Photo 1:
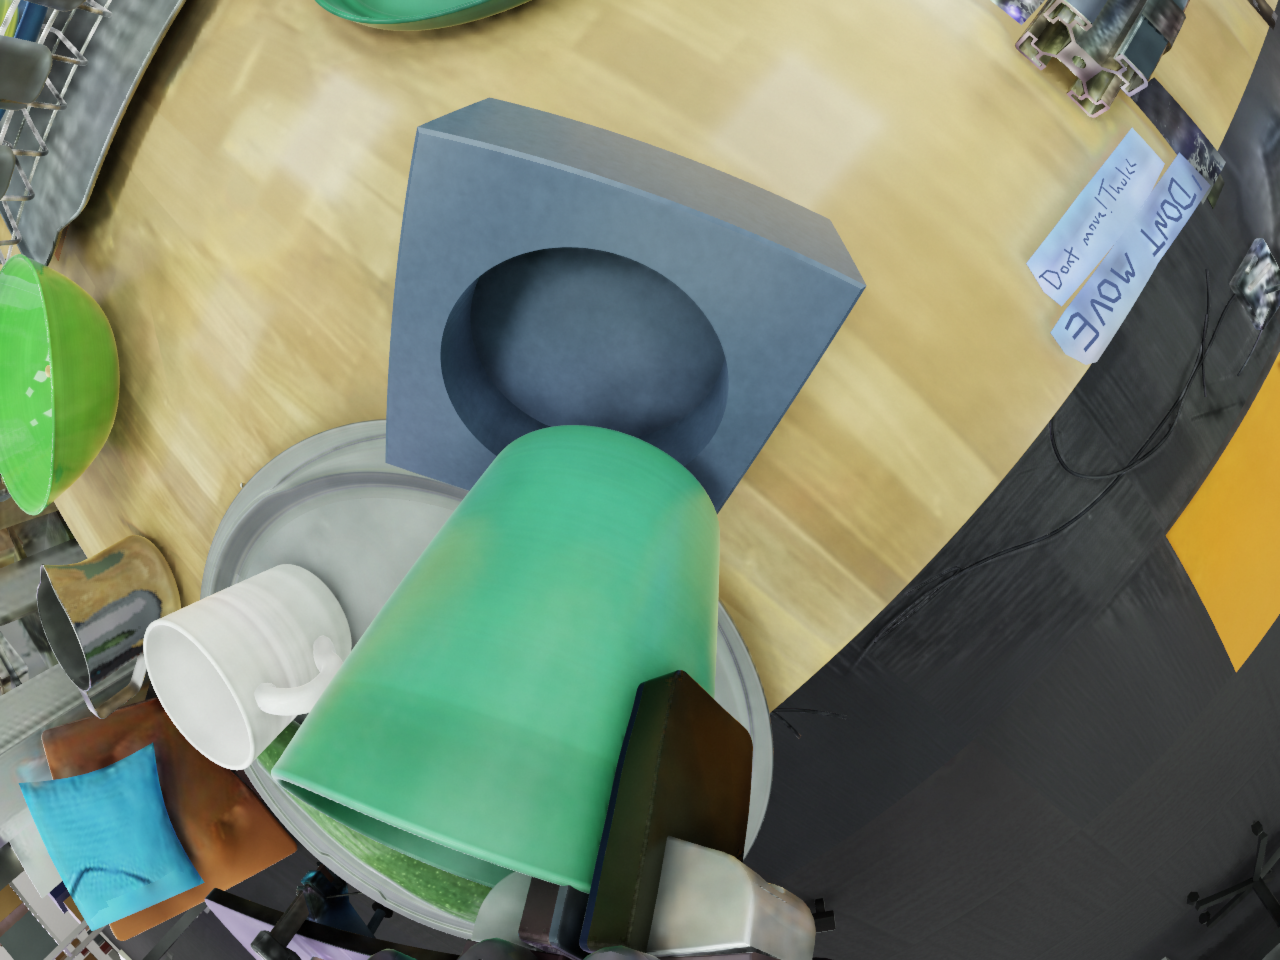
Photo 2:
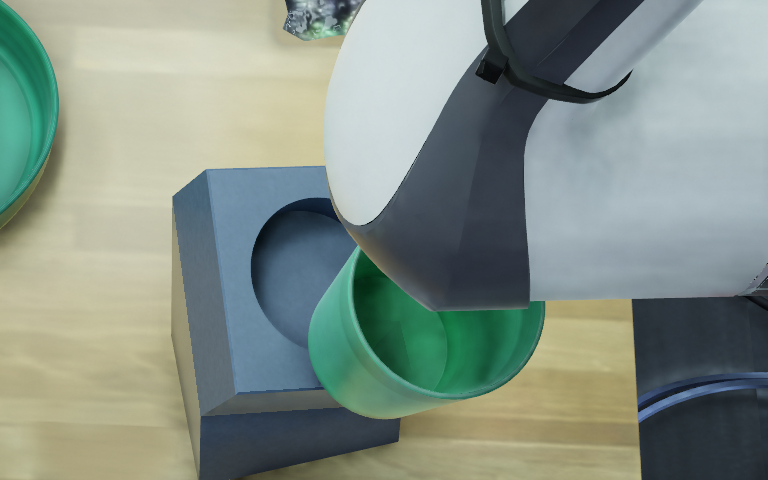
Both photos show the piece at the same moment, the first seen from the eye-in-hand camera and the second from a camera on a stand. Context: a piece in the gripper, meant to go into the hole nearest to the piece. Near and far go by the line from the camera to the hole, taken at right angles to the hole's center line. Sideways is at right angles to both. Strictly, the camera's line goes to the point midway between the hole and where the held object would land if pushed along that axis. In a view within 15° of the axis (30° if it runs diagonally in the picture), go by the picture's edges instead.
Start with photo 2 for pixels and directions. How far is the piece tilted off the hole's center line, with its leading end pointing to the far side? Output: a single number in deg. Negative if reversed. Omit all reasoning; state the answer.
6
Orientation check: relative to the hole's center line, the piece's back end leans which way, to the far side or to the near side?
Near side
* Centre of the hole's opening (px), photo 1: [579, 385]
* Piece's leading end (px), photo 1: [601, 517]
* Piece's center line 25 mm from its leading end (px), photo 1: [571, 600]
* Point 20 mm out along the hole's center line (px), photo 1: [558, 448]
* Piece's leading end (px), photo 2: [379, 346]
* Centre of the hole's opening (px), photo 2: [326, 275]
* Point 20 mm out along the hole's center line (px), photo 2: [346, 262]
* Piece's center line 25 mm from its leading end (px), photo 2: [398, 332]
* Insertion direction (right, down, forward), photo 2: [-0.39, 0.26, 0.88]
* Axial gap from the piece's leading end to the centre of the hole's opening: 6.4 mm
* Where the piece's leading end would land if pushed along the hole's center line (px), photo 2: [372, 349]
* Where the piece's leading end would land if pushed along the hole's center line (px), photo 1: [605, 497]
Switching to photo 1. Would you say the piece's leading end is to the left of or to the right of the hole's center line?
Right
